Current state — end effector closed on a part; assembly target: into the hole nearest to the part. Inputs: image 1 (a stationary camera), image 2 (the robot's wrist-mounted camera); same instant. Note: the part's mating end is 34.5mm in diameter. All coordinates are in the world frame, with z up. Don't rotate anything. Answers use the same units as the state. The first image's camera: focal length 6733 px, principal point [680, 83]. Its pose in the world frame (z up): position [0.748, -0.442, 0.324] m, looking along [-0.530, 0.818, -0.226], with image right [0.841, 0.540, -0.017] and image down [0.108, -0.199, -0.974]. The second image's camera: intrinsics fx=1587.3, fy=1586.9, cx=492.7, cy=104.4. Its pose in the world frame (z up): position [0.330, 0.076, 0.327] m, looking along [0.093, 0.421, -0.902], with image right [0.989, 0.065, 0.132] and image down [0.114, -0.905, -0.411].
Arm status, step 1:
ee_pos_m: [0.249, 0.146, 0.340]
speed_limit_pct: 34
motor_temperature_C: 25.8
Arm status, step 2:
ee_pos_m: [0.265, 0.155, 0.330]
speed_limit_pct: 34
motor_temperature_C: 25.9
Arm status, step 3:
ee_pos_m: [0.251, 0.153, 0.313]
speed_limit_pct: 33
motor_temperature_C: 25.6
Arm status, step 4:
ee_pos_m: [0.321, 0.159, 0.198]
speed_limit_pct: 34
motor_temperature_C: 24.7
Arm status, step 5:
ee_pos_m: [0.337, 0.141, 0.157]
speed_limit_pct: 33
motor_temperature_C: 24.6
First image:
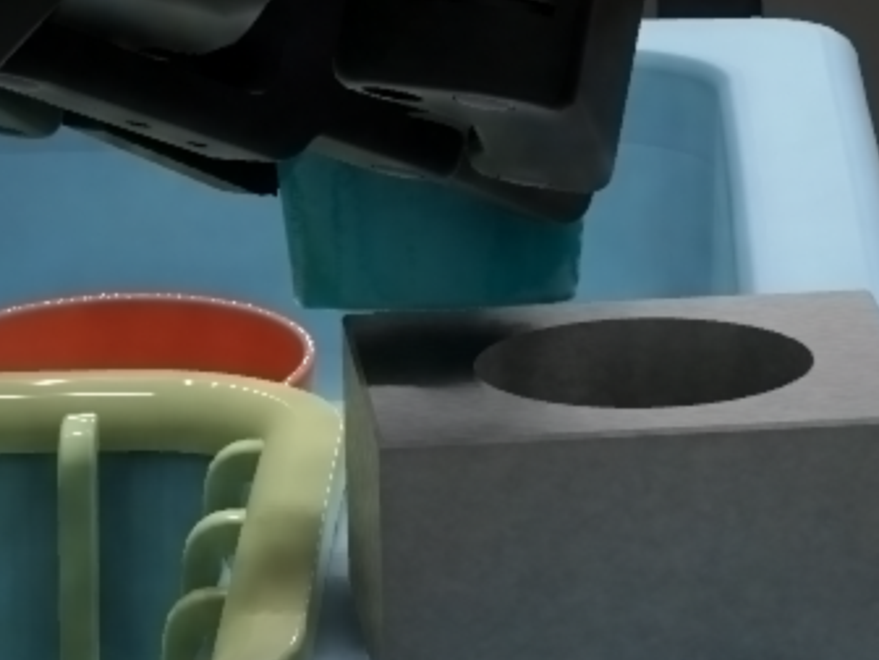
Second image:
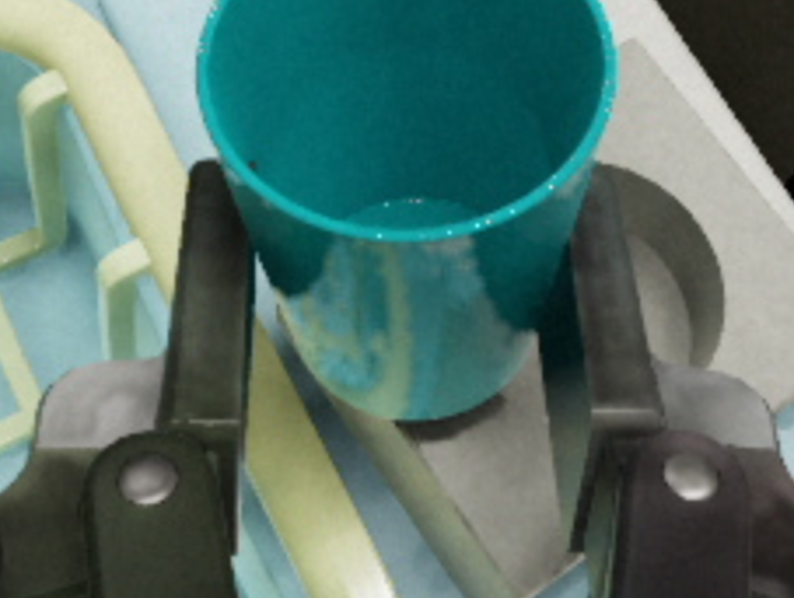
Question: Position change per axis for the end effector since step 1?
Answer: [0.088, -0.005, -0.183]

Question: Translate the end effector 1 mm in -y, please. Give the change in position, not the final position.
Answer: [0.000, -0.001, 0.000]

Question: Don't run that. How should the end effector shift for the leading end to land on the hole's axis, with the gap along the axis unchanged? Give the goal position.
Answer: [0.360, 0.147, 0.157]
